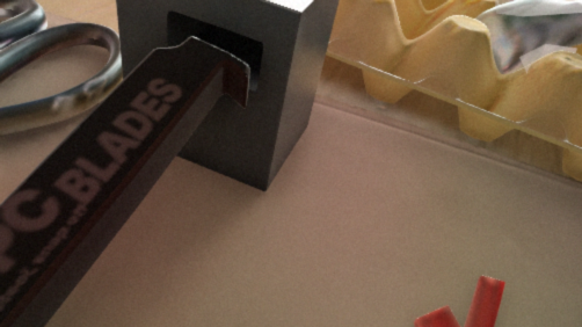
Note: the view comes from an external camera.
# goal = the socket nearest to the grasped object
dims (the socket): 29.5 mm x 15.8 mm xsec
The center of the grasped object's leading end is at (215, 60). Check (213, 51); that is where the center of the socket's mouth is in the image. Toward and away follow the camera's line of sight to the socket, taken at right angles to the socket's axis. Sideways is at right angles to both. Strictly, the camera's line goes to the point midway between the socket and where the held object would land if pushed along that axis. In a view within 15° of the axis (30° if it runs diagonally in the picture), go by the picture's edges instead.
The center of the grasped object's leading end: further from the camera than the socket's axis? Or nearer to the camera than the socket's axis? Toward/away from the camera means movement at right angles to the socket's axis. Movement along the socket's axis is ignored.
Nearer
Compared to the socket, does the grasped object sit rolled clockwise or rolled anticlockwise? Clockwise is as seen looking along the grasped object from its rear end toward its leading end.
Clockwise
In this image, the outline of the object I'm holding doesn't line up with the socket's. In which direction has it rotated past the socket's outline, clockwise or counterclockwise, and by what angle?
Clockwise, 2°.
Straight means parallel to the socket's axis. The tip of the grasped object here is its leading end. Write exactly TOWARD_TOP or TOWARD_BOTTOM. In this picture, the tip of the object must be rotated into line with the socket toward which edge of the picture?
TOWARD_BOTTOM
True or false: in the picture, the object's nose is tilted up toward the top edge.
True
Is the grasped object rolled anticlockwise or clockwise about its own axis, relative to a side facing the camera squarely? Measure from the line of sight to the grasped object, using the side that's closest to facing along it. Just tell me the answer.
Anticlockwise
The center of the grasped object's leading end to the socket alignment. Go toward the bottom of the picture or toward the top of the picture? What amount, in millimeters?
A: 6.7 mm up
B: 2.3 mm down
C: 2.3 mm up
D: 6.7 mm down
C
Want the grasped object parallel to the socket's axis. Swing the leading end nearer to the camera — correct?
No
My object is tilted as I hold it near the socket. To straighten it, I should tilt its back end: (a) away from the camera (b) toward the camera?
b
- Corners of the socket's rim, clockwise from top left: (167, 8), (264, 42), (256, 92), (167, 59)
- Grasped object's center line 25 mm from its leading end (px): (166, 119)
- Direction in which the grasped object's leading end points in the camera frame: [0.37, -0.71, 0.59]
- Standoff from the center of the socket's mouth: 3.9 mm
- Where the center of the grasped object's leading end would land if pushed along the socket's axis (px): (222, 54)
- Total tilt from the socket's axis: 11°
